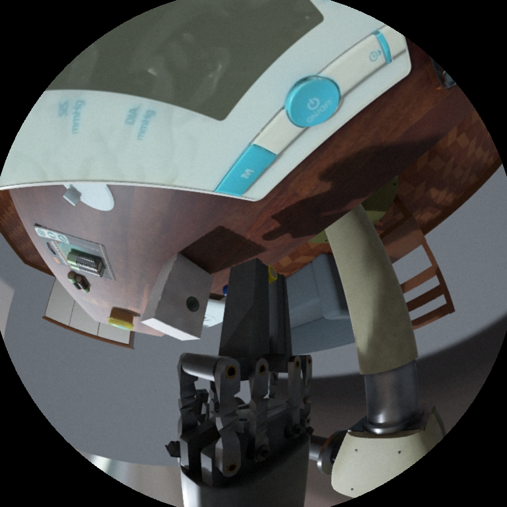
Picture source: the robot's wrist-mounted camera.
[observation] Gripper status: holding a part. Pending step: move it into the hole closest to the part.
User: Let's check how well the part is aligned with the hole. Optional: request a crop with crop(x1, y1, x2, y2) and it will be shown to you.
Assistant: crop(140, 250, 240, 350)
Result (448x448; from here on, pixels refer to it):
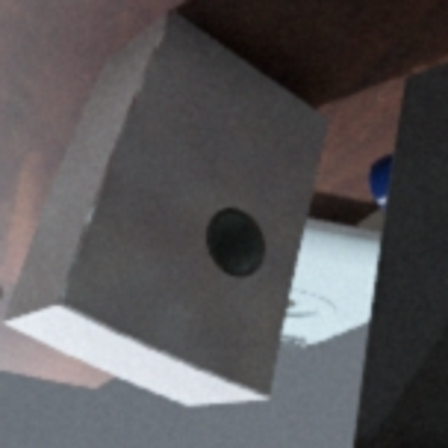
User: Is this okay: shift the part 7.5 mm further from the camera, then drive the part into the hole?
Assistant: Not yet. That move goes the wrong way. Move the part 7.5 mm nearer to the camera. Then guide it straight in.
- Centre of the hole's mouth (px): [236, 242]
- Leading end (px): [383, 188]
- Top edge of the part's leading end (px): [373, 162]
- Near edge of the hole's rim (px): [214, 250]
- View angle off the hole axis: 36 degrees
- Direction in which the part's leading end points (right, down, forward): [-0.78, 0.40, 0.49]
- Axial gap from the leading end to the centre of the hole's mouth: 36.3 mm
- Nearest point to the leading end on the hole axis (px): [355, 199]
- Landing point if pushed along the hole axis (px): [263, 232]
